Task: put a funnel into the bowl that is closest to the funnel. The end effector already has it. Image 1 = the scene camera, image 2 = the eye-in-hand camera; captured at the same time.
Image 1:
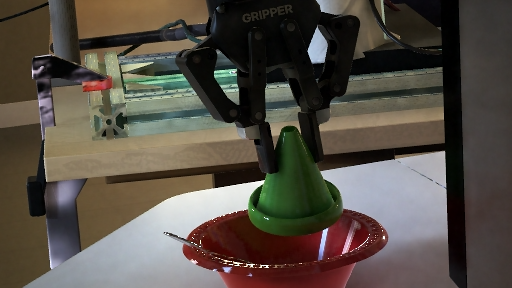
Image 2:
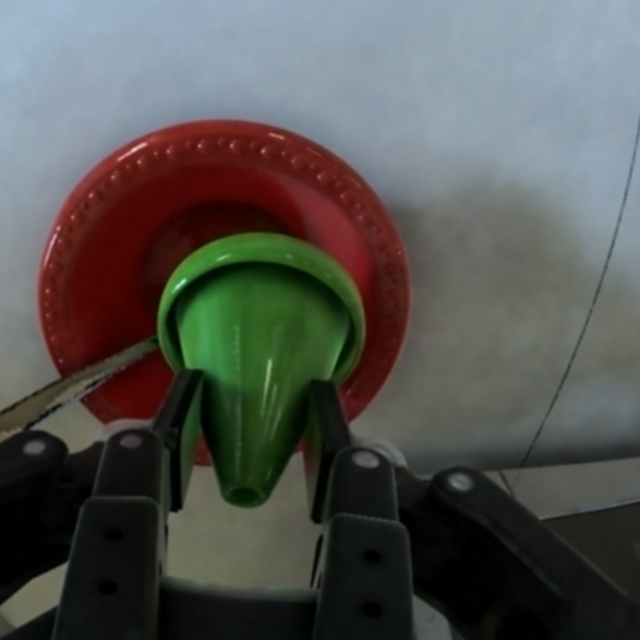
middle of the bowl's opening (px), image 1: (284, 234)
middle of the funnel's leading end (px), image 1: (295, 212)
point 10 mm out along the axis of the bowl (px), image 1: (283, 221)
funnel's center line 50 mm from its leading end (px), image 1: (291, 153)
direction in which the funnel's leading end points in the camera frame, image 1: [0.07, 0.88, 0.48]
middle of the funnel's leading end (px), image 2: (262, 321)
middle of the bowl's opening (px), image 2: (222, 329)
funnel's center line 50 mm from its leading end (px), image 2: (252, 435)
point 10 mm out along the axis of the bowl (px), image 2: (222, 341)
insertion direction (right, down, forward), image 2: [-0.01, -0.53, 0.85]
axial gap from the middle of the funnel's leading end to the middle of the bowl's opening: 12.0 mm
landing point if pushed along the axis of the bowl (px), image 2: (260, 307)
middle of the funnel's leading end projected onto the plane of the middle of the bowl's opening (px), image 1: (296, 227)
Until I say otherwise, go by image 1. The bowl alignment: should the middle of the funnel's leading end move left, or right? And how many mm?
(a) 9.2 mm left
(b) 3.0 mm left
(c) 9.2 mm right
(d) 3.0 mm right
a
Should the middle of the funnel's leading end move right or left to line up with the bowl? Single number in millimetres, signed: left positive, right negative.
9.2
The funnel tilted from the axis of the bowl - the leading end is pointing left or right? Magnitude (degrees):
right, 1°
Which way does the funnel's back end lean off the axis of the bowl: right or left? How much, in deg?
left, 1°
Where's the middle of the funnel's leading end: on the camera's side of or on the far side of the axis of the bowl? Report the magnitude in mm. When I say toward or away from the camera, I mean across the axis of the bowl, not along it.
far side, 13.8 mm
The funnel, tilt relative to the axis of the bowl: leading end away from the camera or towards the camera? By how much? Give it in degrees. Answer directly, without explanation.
away, 13°
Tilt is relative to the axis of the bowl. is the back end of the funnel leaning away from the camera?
no
